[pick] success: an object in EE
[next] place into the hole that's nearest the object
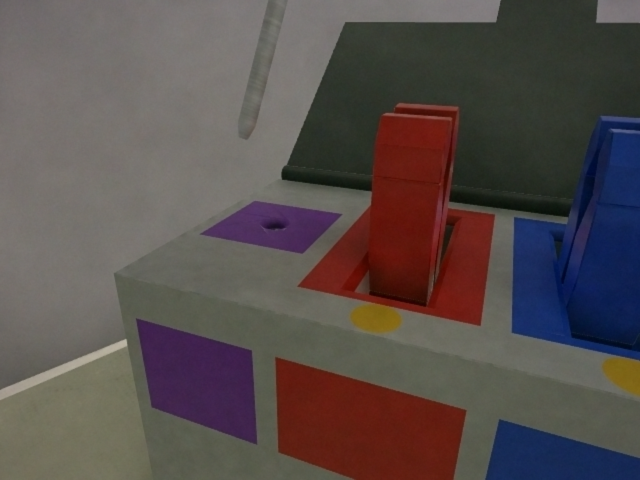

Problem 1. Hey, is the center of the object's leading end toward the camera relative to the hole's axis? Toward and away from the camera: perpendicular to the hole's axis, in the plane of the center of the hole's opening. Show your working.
Leading end at [243, 138], hole at [275, 223]
Gap along the axis ≈ 28.1 mm
Pushed straight in, it lands at [248, 230]
Its miss has a component of 6.2 px toward the camera
Scale that way ≈ 1.21 px/mm
Offset = 6.2 / 1.21 = 5.1 mm
=> Yes
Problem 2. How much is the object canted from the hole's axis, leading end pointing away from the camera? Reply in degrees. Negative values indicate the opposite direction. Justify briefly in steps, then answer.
If it were straight, the object would be seen about 79° from end-on
It's seen about 89° from end-on
Its tail end leans 89 - 79 = 10° away from the camera, so its leading end points toward the camera
=> -10
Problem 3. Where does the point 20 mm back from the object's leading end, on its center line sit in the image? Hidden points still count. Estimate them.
[261, 67]
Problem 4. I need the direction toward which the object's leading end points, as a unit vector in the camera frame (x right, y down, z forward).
[-0.28, 0.94, 0.18]
